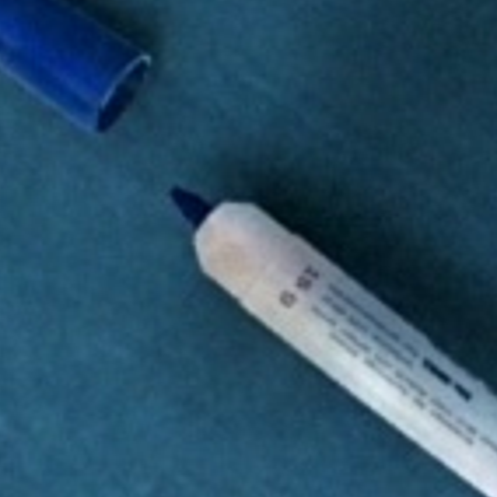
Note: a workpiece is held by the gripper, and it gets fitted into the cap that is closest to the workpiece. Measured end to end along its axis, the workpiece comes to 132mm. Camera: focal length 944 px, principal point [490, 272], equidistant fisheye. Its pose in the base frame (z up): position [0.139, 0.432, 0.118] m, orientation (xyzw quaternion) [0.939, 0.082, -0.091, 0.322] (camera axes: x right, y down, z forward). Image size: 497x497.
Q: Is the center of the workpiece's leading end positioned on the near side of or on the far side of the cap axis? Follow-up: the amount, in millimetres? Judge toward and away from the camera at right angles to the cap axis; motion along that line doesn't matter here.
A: Hard to tell from this view: probably between 2.0 mm to the far side and 12.0 mm to the far side. I'd look again from closer, or from another side.
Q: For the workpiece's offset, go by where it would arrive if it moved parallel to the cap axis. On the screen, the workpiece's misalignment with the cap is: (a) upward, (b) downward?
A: (b) downward
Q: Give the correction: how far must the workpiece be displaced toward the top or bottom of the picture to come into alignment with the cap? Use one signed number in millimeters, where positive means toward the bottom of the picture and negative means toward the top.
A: -8.0 mm
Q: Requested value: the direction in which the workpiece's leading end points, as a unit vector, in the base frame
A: [-0.88, 0.46, -0.13]
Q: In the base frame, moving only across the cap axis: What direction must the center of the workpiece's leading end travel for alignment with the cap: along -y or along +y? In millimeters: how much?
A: 8.2 mm +y
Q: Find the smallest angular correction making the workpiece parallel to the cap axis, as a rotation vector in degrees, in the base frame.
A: [3, 6, 0]
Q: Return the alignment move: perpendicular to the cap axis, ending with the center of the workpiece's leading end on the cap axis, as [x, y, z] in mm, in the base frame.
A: [4.3, 8.2, -1.8]
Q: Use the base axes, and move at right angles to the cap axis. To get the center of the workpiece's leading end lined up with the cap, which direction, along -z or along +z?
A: -z
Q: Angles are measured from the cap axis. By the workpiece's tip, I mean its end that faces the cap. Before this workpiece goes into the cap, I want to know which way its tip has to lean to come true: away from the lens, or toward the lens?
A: Toward the lens
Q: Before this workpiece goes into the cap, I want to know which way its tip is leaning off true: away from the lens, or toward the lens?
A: Away from the lens
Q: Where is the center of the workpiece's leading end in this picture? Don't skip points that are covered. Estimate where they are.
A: [172, 191]
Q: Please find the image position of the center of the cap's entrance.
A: [122, 96]
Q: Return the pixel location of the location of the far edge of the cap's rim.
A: [130, 102]
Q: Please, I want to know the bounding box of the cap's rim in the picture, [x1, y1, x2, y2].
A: [96, 59, 147, 132]
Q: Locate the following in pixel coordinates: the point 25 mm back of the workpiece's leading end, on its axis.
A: [292, 288]
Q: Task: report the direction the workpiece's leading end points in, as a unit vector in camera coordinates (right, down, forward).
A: [-0.78, -0.62, -0.08]
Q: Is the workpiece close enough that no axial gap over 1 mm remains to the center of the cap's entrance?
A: no
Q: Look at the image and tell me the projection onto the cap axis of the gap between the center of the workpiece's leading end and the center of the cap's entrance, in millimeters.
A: 14.5
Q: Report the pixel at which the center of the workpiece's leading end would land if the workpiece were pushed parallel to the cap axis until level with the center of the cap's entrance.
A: [100, 142]
